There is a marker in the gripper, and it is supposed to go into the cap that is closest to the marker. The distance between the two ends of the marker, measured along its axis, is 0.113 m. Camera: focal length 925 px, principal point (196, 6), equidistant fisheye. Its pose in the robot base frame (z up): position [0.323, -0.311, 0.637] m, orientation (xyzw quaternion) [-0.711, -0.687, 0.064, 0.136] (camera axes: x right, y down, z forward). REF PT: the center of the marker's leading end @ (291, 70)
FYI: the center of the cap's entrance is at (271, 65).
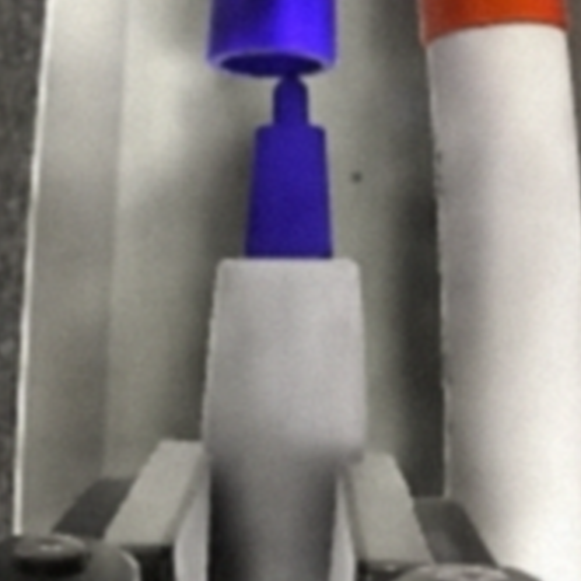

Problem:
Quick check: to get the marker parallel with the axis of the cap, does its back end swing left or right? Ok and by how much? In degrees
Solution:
Left, 1°
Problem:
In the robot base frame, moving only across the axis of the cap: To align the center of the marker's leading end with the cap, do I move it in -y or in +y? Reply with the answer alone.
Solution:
-y
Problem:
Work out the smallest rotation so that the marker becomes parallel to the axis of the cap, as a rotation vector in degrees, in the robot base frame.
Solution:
[0, 2, 0]
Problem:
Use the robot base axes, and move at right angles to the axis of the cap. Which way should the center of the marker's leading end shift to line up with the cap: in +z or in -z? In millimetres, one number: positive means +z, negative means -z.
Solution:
0.0
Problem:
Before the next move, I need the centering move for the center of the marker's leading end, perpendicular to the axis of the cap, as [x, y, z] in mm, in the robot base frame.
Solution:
[-0.2, -2.3, 0.0]
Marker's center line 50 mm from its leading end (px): (281, 508)
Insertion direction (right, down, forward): [0.04, -0.96, 0.29]
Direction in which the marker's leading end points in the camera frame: [0.03, -0.95, 0.32]
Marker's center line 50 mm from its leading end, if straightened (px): (275, 504)
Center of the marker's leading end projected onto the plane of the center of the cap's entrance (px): (291, 66)
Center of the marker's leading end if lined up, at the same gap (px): (271, 69)
